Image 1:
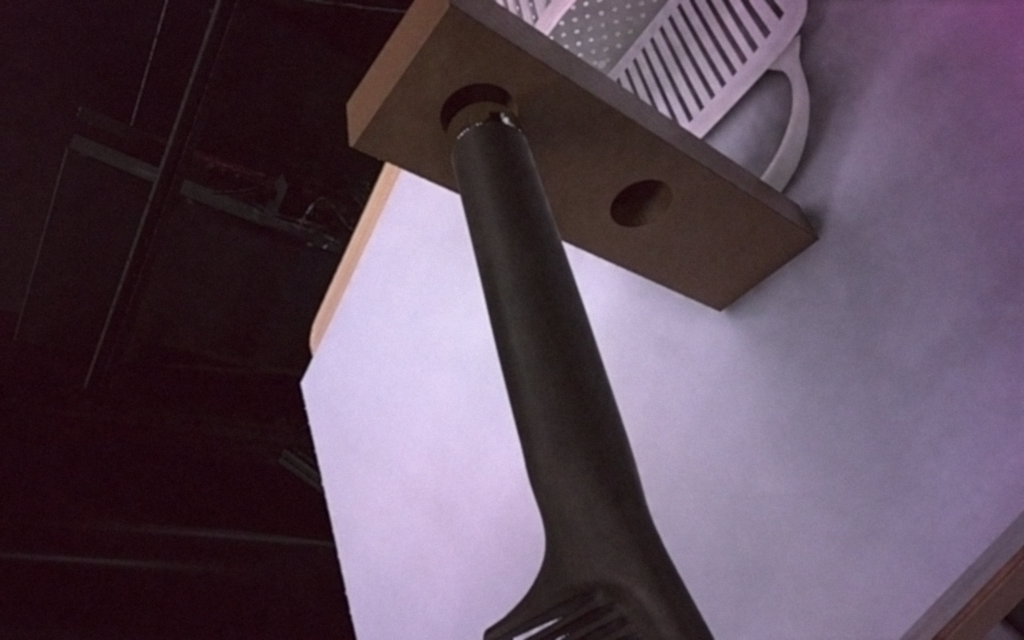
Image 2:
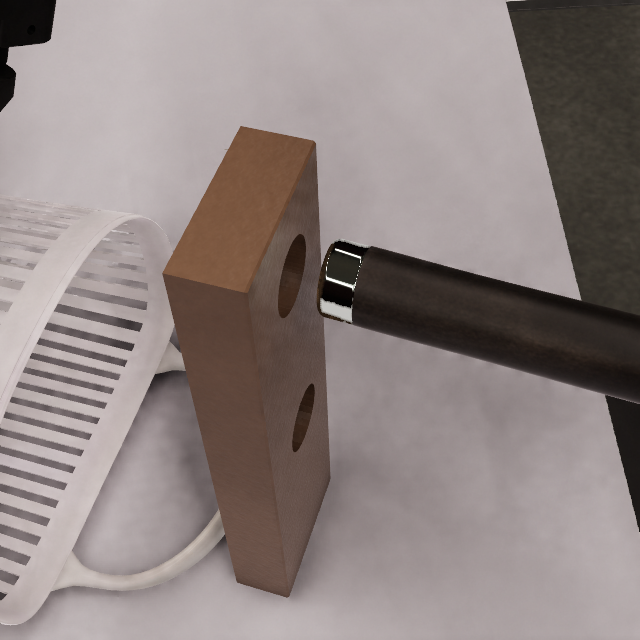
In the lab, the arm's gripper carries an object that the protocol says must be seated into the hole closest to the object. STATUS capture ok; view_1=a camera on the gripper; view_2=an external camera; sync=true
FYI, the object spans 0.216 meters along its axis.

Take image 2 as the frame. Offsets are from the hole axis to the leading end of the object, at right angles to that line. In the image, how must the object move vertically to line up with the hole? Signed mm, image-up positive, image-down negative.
-1.8 mm
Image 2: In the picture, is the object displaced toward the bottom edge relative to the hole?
No
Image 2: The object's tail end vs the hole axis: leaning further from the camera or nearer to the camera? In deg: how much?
0 deg
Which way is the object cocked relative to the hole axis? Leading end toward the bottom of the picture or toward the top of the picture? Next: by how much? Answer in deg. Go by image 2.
Up, 1 deg
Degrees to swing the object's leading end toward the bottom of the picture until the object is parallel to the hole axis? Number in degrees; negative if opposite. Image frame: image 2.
1
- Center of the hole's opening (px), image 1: [479, 116]
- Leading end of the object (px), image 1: [483, 130]
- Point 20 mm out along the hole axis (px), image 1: [491, 167]
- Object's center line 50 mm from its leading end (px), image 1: [522, 280]
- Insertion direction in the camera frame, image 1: [-0.18, -0.78, 0.59]
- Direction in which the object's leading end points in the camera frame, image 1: [-0.19, -0.79, 0.58]
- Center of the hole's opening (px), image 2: [292, 276]
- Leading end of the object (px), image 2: [326, 276]
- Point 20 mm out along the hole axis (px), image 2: [374, 295]
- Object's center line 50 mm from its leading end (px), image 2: [539, 327]
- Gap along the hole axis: 8.0 mm
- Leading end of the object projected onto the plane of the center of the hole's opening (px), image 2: [293, 268]
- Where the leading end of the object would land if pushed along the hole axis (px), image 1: [478, 111]
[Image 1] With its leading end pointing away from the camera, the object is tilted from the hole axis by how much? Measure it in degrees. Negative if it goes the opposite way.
-1
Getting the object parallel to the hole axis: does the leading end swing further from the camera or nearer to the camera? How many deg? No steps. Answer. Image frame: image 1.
Further, 1 deg
